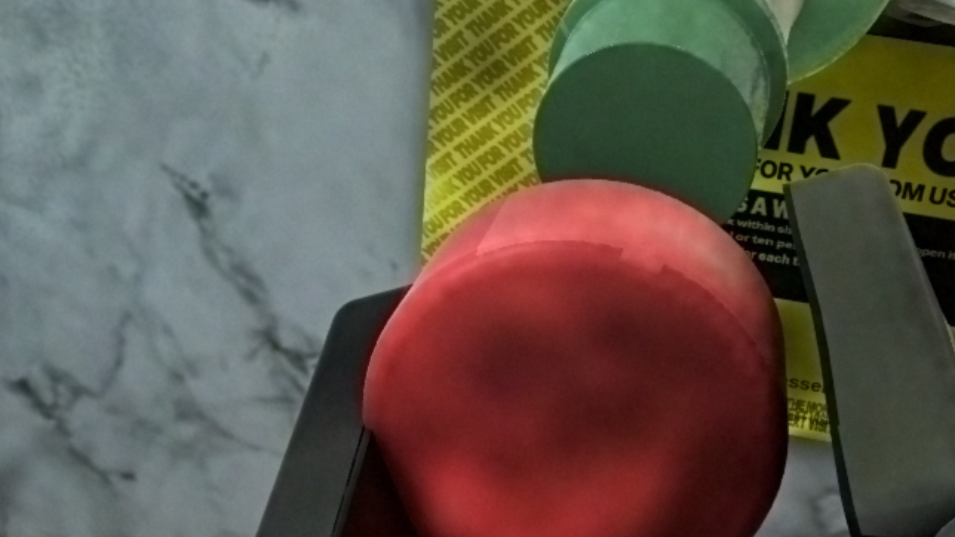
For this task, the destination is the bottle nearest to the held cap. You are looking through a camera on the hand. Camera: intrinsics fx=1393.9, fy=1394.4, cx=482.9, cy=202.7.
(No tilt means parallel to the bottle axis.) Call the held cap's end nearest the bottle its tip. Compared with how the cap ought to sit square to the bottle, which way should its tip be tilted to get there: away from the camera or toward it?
Toward it
